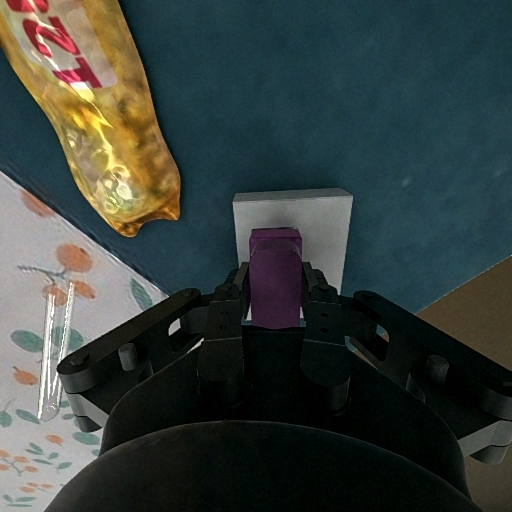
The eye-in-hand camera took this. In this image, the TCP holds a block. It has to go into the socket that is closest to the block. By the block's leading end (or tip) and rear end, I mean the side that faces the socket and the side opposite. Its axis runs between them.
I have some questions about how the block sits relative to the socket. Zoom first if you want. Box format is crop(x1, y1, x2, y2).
crop(200, 200, 330, 330)
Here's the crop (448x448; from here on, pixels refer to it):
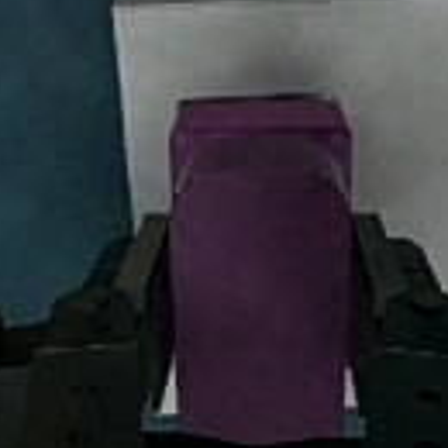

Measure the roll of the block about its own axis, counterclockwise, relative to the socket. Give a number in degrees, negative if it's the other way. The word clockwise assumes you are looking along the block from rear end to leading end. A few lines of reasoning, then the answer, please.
Across its leading end, its midline runs from (184, 250) to (338, 251)
Matched to the socket, that would run from (184, 252) to (338, 250)
So it's rolled about 1° clockwise
Final answer: -1

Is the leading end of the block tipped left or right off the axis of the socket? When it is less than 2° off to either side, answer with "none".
right

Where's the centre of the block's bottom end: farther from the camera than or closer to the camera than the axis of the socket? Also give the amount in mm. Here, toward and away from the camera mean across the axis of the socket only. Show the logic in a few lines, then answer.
Leading end at (260, 251), socket at (259, 238)
Gap along the axis ≈ 5.2 mm
Pushed straight in, it lands at (258, 238)
Its miss has a component of 0.3 px closer to the camera
Scale that way ≈ 4.1 px/mm
Offset = 0.3 / 4.1 = 0.1 mm
Final answer: 0.1 mm closer

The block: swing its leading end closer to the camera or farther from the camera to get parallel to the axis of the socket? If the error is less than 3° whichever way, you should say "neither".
closer
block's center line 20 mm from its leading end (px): (260, 295)
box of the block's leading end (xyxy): [179, 99, 342, 385]
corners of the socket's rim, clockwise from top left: (173, 99), (340, 91), (332, 356), (191, 362)
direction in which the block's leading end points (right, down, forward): [0.08, -0.33, 0.94]
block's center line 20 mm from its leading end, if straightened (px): (269, 307)
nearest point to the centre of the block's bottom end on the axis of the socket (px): (261, 251)
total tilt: 9°
